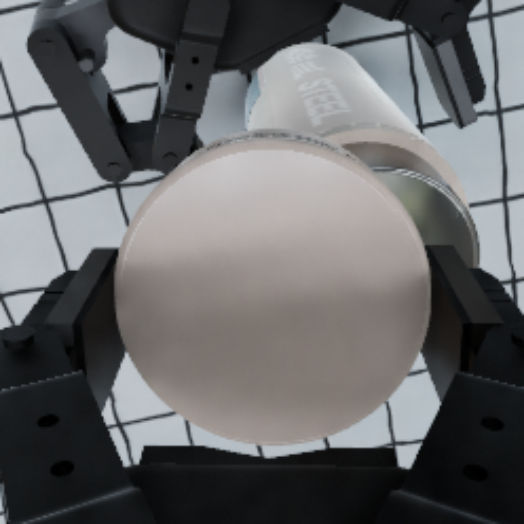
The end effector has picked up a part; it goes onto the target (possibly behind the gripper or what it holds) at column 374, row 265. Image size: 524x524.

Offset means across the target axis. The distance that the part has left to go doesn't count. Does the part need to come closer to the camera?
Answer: No.
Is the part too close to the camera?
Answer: Yes.
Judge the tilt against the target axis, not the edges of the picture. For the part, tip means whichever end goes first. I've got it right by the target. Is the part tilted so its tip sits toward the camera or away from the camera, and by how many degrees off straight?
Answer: Tip away from the camera, 12°
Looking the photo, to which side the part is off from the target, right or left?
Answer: Left
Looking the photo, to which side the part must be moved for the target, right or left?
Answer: Right
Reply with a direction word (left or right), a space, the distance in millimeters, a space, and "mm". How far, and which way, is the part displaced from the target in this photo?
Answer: left 24 mm
